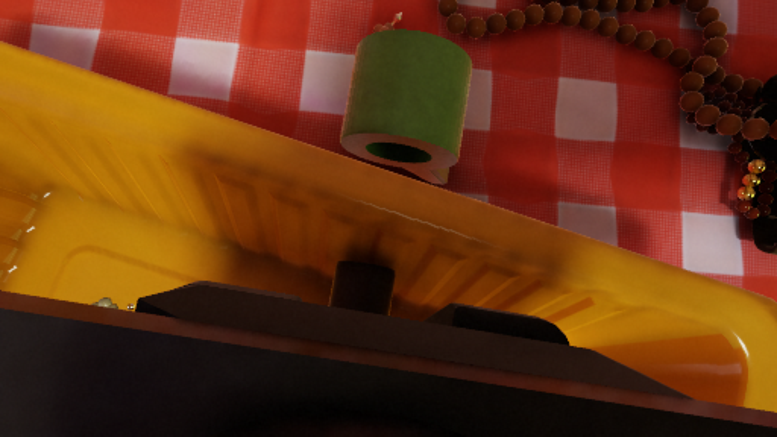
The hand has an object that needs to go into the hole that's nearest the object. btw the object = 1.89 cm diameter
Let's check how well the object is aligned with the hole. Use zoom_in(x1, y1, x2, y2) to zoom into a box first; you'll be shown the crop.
zoom_in(300, 120, 550, 370)
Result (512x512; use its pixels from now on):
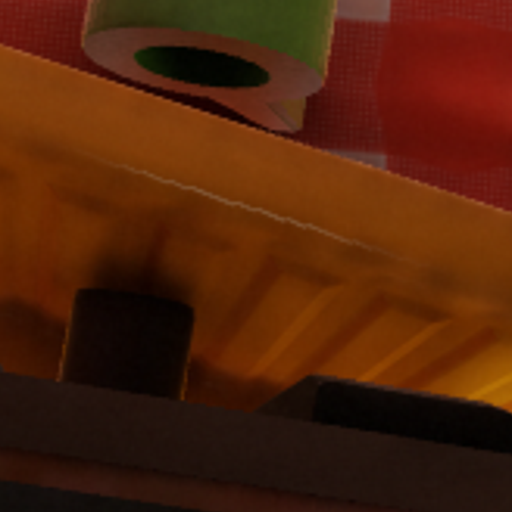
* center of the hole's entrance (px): [201, 68]
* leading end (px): [136, 296]
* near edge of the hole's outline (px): [206, 49]
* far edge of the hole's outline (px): [198, 85]
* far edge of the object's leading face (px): [136, 299]
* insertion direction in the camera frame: [0.16, -0.98, 0.11]
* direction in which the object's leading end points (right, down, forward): [0.16, -0.97, 0.17]
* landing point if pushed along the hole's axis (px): [174, 73]
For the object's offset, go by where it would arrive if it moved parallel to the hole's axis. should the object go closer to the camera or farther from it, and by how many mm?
closer to the camera, 6 mm
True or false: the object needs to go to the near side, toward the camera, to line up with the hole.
True
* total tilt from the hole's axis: 4°
